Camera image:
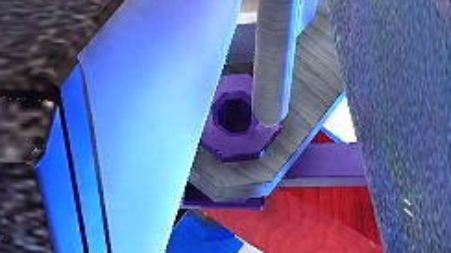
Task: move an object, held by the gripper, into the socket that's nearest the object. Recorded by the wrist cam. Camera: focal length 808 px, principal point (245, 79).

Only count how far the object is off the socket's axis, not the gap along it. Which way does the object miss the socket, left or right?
right

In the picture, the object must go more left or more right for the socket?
More left

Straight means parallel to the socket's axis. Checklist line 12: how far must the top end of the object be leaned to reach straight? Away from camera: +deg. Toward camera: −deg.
-13°

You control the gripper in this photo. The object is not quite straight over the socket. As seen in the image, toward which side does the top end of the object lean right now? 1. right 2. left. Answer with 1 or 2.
2

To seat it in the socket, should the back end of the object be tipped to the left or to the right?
right

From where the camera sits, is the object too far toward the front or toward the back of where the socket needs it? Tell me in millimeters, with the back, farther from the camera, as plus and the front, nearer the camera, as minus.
-2.8 mm
